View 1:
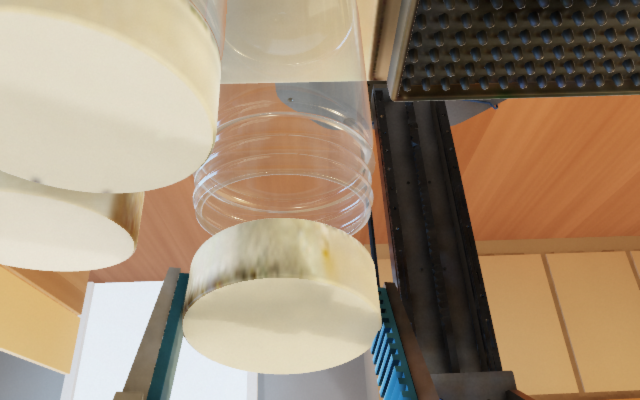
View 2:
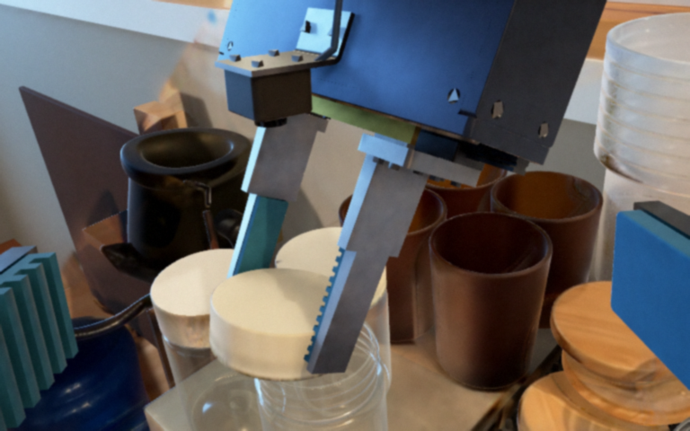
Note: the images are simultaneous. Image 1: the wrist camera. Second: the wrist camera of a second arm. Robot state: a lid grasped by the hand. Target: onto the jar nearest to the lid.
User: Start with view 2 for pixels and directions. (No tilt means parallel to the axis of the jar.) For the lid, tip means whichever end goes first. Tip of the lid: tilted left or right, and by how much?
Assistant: Left by 11°
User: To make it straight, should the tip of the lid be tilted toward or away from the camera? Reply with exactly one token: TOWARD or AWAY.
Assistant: AWAY
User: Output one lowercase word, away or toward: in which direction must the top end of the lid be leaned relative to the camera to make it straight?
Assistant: toward
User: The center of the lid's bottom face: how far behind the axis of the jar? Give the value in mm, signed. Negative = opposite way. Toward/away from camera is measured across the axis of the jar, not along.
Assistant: -9.4
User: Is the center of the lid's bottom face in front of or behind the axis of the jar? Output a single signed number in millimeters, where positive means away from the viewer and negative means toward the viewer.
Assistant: -9.4
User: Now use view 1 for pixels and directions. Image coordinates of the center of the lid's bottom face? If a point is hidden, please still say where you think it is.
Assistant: (283, 277)
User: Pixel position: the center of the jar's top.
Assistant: (284, 217)
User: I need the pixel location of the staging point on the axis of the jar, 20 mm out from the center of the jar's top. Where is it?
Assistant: (284, 277)
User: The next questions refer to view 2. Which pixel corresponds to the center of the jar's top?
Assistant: (315, 344)
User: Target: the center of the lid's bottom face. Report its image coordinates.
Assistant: (282, 340)
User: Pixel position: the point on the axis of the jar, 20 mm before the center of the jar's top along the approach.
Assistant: (310, 310)
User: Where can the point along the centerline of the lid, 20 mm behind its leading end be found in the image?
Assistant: (284, 298)
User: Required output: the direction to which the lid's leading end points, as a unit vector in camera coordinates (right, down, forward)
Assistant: [-0.09, 0.94, 0.32]
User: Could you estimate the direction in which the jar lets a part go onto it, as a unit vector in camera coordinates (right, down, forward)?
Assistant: [0.07, 0.86, 0.50]
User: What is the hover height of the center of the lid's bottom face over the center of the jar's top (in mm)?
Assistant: 13.8 mm
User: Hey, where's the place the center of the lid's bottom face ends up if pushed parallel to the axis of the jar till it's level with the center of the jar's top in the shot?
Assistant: (286, 363)
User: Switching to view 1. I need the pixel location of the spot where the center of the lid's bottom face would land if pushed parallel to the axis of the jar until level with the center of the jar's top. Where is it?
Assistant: (283, 239)
